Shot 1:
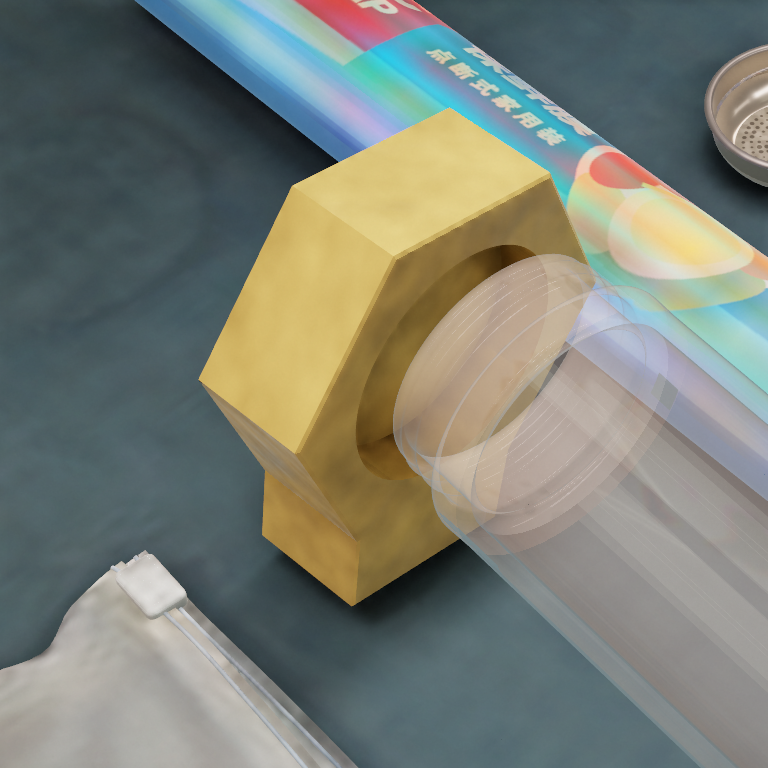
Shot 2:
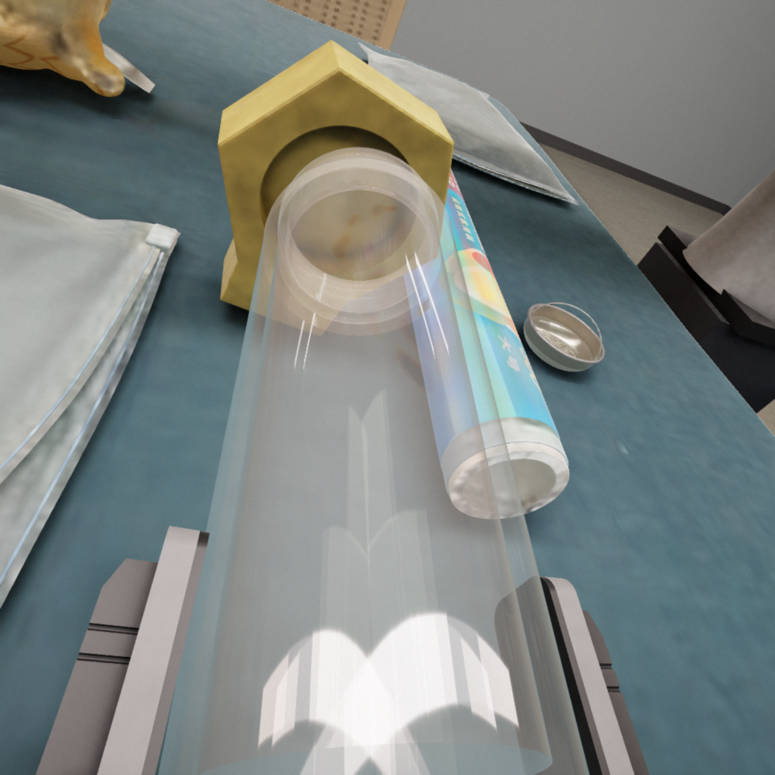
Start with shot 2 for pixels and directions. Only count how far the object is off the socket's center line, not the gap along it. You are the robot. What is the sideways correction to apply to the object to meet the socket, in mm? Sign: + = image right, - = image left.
-6 mm
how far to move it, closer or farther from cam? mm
closer, 5 mm
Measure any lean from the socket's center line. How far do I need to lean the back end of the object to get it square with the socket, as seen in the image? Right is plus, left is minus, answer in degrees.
6°
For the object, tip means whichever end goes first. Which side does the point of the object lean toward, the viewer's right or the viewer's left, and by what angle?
The viewer's right, 6°
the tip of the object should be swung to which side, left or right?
left
